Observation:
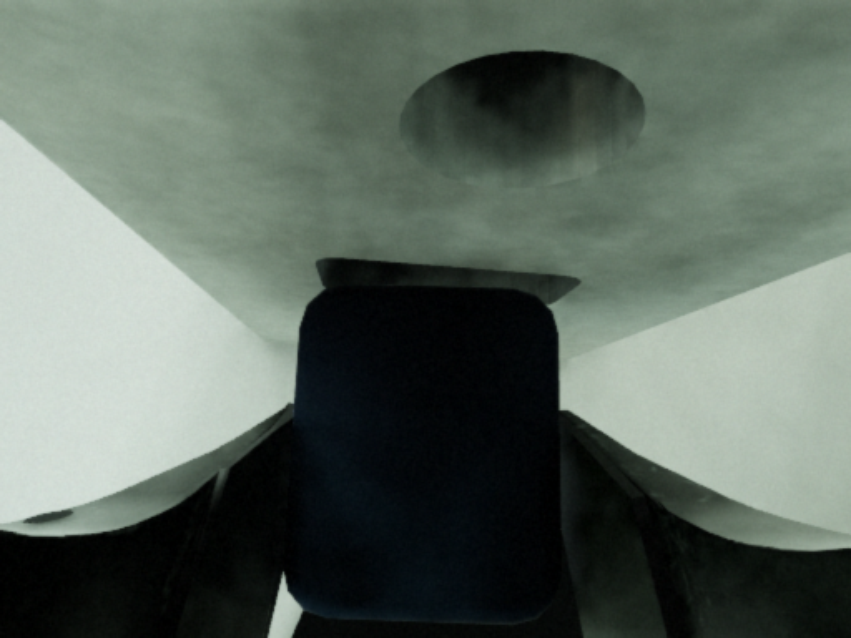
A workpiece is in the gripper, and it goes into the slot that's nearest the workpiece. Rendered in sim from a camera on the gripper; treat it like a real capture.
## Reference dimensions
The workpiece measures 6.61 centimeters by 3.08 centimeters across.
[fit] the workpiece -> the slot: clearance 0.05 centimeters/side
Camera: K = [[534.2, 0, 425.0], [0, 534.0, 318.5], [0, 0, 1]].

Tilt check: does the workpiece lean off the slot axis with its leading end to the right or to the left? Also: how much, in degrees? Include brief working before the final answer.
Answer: Leading end at [430, 293]
50 mm back along its center line: [424, 481]
If it were straight, that would be at [420, 482]
The difference has a component of 3.8 px to the right
At about 3.88 px/mm, that's 3.8 / 3.88 = 1.0 mm
Its tail end leans asin(1.0 / 50) = 1° that way, so its leading end points to the left
=> left, 1°
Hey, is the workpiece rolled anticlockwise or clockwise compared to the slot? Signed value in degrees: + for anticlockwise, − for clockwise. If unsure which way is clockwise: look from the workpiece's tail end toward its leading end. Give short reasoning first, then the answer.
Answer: Across its leading end, its midline runs from [333, 290] to [526, 296]
Matched to the slot, that would run from [332, 288] to [524, 298]
So it's rolled about 6° anticlockwise
=> +6
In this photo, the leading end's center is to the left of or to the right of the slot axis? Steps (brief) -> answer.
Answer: Leading end at [430, 293], slot at [445, 284]
Gap along the axis ≈ 1.6 mm
Pushed straight in, it lands at [430, 287]
Its miss has a component of 14.7 px to the left
Scale that way ≈ 3.67 px/mm
Offset = 14.7 / 3.67 = 4.0 mm
=> left
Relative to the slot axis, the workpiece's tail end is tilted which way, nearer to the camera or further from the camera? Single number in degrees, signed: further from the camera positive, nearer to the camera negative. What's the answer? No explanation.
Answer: +3
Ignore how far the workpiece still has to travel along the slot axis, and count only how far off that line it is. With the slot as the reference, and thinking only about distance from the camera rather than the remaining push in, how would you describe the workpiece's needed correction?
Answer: Closer to the camera
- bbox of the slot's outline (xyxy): [312, 255, 589, 307]
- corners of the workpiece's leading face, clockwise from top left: [324, 279], [536, 285], [519, 305], [341, 300]
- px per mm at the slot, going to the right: 3.7
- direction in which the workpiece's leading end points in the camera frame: [0.03, -0.99, 0.17]
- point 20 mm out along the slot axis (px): [441, 358]
